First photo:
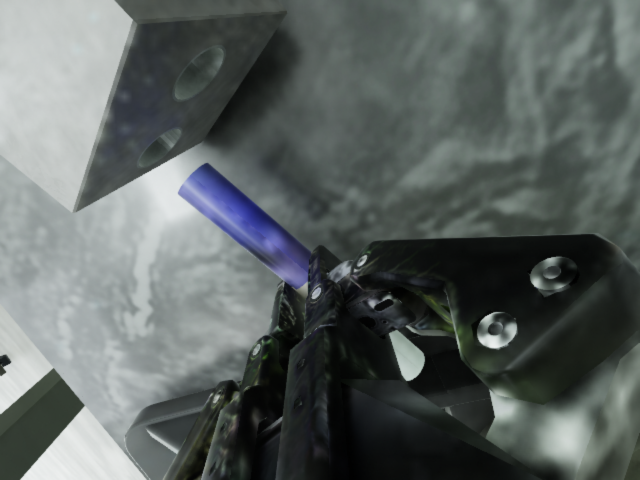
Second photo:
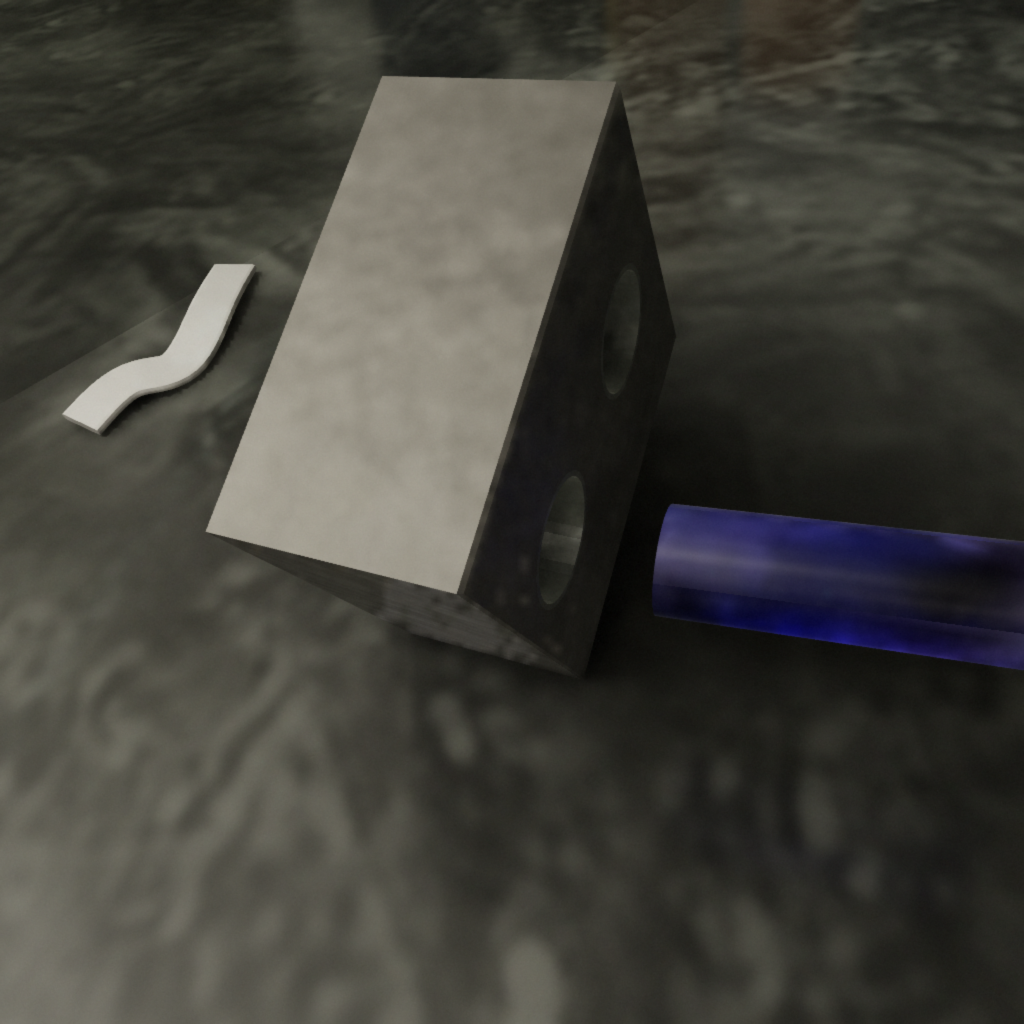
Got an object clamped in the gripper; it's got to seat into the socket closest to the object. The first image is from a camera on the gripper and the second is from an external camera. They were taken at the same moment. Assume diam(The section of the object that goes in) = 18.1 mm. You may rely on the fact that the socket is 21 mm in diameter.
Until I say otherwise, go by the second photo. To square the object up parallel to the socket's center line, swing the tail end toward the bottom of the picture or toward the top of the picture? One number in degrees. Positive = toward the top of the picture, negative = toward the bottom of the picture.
-6
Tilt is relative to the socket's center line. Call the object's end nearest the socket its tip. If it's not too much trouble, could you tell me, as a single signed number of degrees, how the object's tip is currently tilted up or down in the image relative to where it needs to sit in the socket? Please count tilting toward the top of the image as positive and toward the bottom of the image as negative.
-6°
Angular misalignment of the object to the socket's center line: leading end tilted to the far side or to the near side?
near side
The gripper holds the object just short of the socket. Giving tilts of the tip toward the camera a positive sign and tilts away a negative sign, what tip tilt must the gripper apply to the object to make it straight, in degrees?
-2°
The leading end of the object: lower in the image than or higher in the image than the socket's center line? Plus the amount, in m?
higher, 0.0003 m
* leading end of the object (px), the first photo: [192, 178]
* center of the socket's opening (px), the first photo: [160, 148]
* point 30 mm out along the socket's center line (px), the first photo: [217, 202]
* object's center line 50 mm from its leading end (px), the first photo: [286, 254]
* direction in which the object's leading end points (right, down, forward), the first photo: [-0.75, -0.64, -0.18]
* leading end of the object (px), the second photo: [661, 559]
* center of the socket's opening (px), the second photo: [562, 540]
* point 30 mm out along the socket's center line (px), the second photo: [750, 580]
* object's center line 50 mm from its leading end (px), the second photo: [1022, 598]
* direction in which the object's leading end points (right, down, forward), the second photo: [-0.95, -0.09, 0.31]
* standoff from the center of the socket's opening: 0.0163 m
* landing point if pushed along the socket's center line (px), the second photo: [563, 538]
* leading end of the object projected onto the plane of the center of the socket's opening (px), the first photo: [160, 147]
